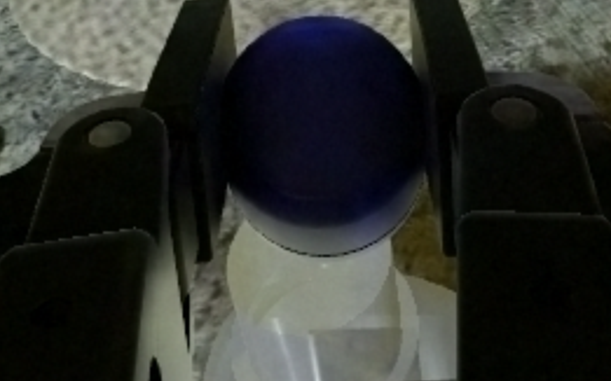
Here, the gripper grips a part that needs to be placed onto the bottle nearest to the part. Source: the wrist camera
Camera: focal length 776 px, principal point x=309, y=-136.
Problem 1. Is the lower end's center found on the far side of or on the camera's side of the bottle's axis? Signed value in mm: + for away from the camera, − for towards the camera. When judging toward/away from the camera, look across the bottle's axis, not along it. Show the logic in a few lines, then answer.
Lower end at x=326, y=155, bottle at x=308, y=252
Gap along the axis ≈ 13.0 mm
Pushed straight on, it lands at x=336, y=212
Its miss has a component of 33.0 px away from the camera
Scale that way ≈ 5.33 px/mm
Offset = 33.0 / 5.33 = 6.2 mm
=> +6.2
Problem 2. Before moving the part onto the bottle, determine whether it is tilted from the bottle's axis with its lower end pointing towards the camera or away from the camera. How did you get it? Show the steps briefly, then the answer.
If it were straight, the part would be seen about 44° from end-on
It's seen about 19° from end-on
Its rear end leans 44 - 19 = 25° towards the camera, so its lower end points away from the camera
=> away
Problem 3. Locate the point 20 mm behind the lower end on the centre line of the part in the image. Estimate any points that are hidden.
x=317, y=104
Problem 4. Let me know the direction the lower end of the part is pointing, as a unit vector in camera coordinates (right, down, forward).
[0.08, 0.64, 0.77]
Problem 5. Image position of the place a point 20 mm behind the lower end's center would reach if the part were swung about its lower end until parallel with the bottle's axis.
x=309, y=55
